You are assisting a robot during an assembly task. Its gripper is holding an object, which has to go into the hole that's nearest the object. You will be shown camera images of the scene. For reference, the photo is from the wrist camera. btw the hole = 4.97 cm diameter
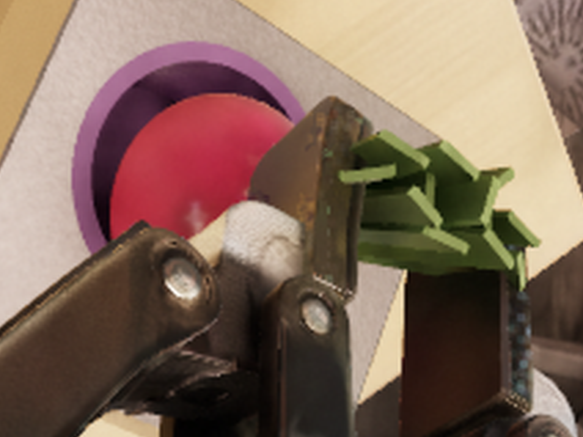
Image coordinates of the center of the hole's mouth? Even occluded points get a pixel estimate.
(207, 184)

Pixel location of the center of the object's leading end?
(225, 218)

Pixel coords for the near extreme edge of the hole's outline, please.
(92, 198)

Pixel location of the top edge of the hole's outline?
(190, 60)

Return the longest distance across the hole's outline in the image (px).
248 px

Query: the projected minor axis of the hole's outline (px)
217 px

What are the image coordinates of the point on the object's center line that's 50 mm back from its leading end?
(370, 206)

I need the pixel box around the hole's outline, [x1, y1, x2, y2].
[92, 60, 309, 307]

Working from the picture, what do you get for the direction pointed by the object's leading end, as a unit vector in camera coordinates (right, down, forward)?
[-0.51, 0.01, 0.86]

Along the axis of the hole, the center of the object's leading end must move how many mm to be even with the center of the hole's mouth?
5.3 mm

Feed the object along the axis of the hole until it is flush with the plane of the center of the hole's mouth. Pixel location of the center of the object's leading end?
(212, 219)

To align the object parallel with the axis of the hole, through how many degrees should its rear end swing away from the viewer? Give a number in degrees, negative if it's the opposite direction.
2

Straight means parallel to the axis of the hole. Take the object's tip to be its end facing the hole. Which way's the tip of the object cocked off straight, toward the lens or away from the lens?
Away

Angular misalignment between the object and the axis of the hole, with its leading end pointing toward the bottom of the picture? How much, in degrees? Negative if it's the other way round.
-1

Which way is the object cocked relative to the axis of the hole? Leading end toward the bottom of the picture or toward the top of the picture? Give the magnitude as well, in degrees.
Up, 1°

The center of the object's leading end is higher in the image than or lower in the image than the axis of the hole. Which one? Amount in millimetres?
Lower, 7.1 mm

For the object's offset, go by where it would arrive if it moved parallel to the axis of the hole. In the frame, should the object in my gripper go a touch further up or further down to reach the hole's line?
up
